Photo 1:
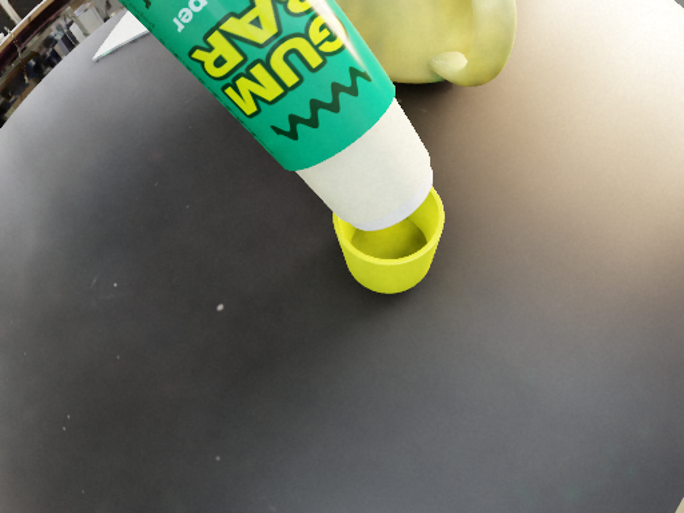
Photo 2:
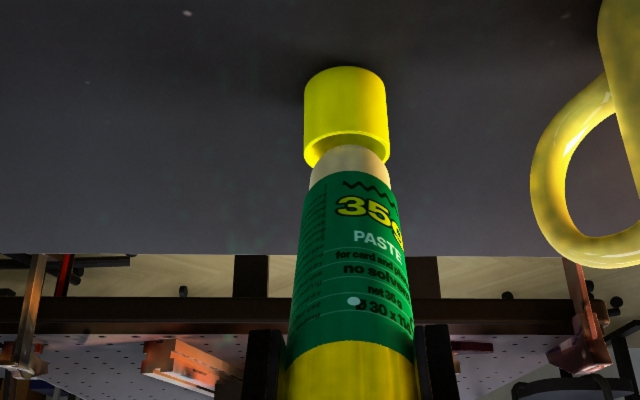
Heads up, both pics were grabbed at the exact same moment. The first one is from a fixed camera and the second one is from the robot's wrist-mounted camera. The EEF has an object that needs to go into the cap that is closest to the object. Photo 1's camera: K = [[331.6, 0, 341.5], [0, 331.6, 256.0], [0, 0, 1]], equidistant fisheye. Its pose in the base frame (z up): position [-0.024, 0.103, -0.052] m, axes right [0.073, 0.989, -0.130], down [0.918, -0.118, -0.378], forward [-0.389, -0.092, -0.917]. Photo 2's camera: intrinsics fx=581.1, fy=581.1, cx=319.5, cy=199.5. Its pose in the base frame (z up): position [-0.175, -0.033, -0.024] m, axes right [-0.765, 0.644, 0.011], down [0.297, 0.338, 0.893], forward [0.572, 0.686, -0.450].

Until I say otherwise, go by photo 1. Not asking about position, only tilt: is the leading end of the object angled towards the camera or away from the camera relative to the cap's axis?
Towards

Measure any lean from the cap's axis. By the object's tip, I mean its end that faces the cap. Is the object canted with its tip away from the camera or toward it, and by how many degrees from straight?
Tip toward the camera, 16°

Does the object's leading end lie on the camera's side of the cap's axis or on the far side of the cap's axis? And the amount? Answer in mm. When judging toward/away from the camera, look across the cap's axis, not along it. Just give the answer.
0.7 mm to the far side

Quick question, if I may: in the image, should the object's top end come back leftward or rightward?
It should come back 28° rightward.

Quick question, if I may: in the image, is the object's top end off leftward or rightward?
It is off 28° leftward.

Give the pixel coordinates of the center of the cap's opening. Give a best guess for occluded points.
(388, 212)

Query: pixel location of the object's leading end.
(388, 192)

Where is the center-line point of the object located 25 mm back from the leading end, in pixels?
(330, 116)

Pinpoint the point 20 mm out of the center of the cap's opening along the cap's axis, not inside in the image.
(387, 167)

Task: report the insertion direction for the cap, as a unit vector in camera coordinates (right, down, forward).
[0.13, 0.38, 0.92]

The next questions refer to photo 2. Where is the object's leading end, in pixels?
(349, 175)

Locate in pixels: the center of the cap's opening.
(346, 154)

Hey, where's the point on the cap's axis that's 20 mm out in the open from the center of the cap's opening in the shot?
(348, 205)

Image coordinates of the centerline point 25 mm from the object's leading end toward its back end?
(349, 214)

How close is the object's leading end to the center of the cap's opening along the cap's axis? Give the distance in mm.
8.6 mm

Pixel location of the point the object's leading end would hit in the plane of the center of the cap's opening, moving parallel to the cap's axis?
(348, 154)

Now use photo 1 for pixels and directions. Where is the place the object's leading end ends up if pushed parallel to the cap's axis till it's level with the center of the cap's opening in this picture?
(389, 210)

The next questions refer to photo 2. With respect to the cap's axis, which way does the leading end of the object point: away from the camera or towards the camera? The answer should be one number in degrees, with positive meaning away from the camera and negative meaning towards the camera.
32

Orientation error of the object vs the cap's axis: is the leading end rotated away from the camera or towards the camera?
Away
